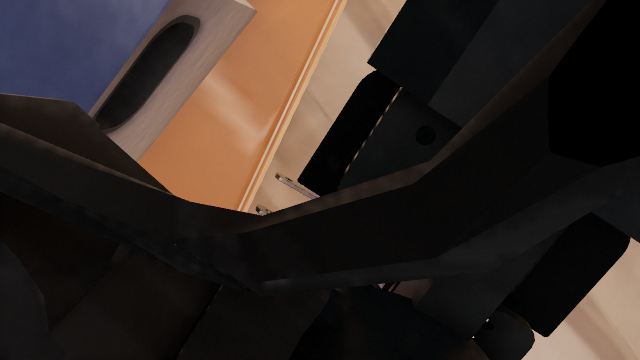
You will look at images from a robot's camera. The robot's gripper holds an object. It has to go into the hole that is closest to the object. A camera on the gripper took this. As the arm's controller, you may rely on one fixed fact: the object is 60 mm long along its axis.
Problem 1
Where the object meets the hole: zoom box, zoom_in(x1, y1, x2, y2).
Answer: zoom_in(30, 0, 320, 290)
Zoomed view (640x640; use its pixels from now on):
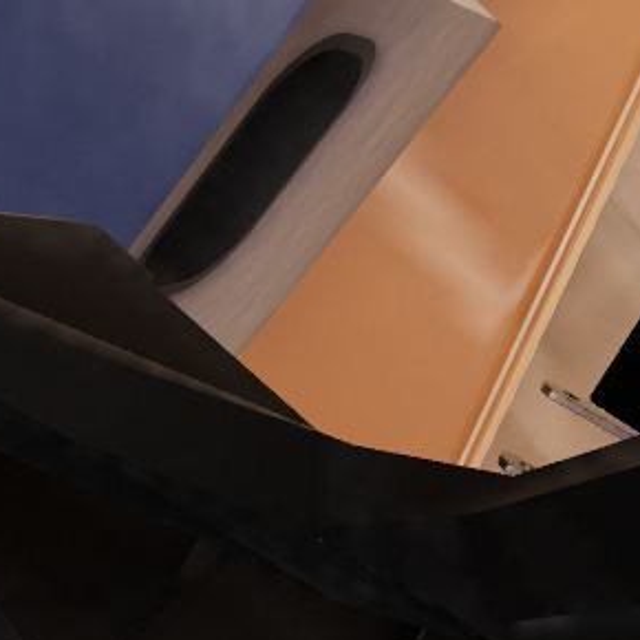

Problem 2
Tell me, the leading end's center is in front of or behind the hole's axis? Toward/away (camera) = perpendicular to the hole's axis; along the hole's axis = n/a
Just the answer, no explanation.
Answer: In front

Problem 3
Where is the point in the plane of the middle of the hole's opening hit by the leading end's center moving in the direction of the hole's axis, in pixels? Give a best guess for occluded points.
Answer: (243, 179)

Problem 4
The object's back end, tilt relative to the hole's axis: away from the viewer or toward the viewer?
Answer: Away

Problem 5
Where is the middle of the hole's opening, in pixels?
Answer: (255, 171)

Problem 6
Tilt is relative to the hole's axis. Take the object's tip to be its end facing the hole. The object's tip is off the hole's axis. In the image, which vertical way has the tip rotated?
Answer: Down

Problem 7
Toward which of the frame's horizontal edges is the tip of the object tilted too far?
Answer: Toward the bottom edge

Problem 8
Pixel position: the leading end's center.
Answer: (521, 421)

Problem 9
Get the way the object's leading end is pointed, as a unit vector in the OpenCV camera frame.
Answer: [-0.85, -0.49, -0.20]

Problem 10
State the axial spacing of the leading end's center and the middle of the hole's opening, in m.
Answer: 0.053

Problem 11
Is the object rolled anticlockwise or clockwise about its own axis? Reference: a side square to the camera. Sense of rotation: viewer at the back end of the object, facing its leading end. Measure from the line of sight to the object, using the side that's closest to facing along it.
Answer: Anticlockwise
